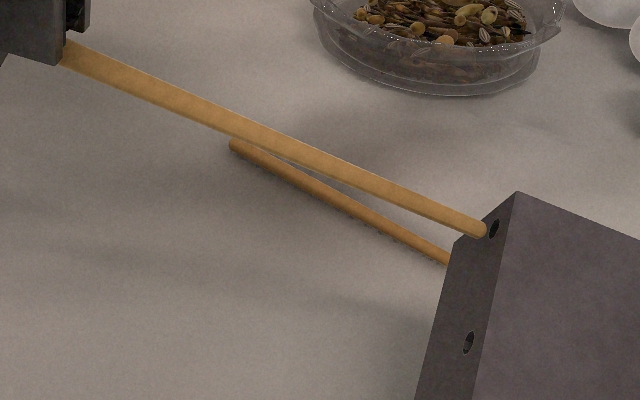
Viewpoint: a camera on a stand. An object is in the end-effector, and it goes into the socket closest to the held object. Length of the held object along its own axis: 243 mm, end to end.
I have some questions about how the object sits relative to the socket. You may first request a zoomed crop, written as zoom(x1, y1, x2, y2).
zoom(390, 170, 540, 320)
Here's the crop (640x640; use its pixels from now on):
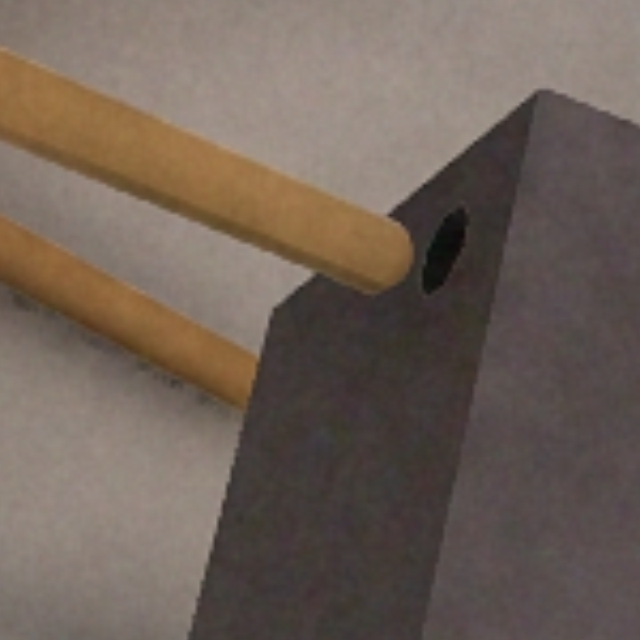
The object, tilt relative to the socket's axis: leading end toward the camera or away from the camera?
Away
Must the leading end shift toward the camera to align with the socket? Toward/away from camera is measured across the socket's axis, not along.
No
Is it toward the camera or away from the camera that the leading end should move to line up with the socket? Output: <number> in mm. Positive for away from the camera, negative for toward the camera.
2.4
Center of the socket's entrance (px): [444, 250]
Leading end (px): [400, 265]
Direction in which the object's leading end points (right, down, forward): [0.91, 0.38, 0.19]
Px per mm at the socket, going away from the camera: 5.1
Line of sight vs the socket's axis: 72 degrees
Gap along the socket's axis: 3.0 mm
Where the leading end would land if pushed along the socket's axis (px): [443, 283]
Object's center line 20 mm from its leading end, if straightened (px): [108, 147]
